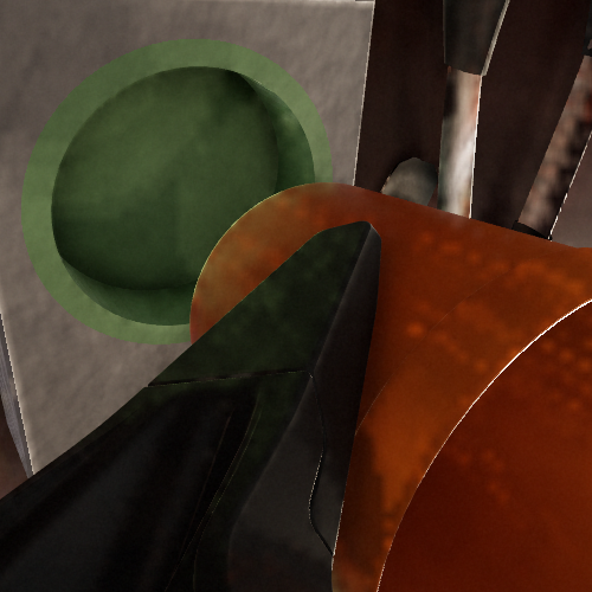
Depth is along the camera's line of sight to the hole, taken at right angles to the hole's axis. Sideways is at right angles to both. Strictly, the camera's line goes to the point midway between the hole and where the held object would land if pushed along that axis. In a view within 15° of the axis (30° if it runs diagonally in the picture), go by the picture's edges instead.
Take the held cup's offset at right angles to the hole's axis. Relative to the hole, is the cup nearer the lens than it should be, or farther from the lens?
Farther
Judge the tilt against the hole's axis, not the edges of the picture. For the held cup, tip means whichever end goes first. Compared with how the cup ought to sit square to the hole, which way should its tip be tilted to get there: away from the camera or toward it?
Toward it
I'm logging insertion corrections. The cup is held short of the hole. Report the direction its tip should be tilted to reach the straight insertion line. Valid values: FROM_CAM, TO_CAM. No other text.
TO_CAM
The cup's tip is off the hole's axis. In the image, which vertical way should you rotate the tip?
Up
